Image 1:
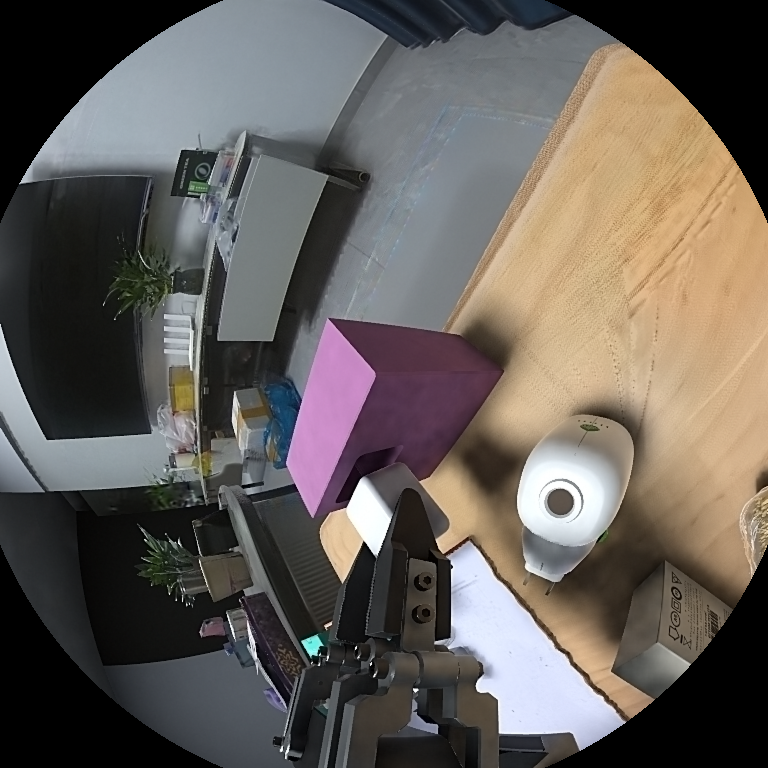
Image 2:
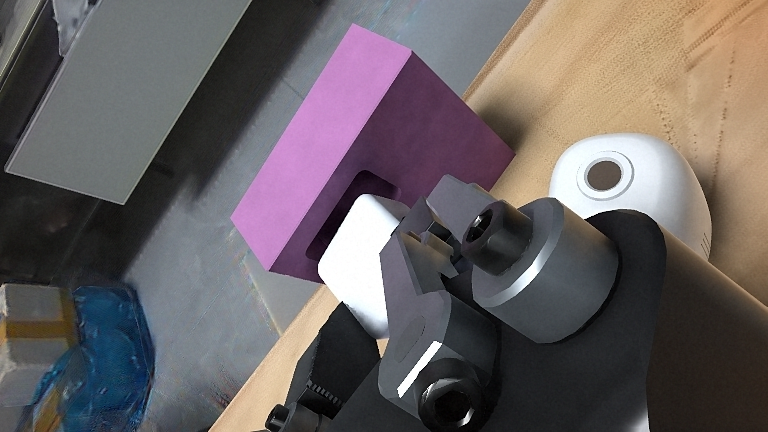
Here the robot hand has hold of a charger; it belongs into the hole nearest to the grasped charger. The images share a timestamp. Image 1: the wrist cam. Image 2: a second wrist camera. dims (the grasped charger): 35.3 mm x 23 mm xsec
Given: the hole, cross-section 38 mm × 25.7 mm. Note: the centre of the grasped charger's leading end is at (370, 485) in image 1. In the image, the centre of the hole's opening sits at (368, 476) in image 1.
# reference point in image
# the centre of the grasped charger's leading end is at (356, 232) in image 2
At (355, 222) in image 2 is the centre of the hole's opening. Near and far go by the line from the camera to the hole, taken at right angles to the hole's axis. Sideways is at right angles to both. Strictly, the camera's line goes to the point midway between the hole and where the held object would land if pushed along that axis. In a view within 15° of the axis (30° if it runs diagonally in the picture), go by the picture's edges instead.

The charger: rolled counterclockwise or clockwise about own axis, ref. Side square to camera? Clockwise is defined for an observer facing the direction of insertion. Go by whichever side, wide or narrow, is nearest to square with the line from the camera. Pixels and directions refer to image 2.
counterclockwise
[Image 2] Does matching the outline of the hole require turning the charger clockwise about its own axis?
yes
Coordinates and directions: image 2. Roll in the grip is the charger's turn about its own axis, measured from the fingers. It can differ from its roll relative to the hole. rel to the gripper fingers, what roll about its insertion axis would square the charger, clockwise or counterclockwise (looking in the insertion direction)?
clockwise
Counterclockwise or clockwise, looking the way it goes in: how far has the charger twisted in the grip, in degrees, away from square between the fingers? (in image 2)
counterclockwise, 6.8 degrees
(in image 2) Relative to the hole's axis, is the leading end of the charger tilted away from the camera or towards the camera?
towards
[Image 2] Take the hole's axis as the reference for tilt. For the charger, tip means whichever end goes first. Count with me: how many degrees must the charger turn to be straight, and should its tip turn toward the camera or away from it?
3.7 degrees, away from the camera.
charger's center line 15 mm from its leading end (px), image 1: (388, 511)
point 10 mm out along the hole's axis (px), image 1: (379, 493)
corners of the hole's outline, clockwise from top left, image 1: (358, 455), (405, 443), (375, 491), (333, 504)
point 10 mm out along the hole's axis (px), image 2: (370, 237)
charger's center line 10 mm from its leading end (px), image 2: (372, 249)
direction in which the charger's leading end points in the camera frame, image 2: [-0.58, -0.56, 0.60]
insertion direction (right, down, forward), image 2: [-0.57, -0.51, 0.65]
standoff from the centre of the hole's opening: 3.5 mm
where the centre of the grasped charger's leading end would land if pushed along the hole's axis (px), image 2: (351, 227)
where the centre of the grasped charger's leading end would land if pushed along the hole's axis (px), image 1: (366, 479)
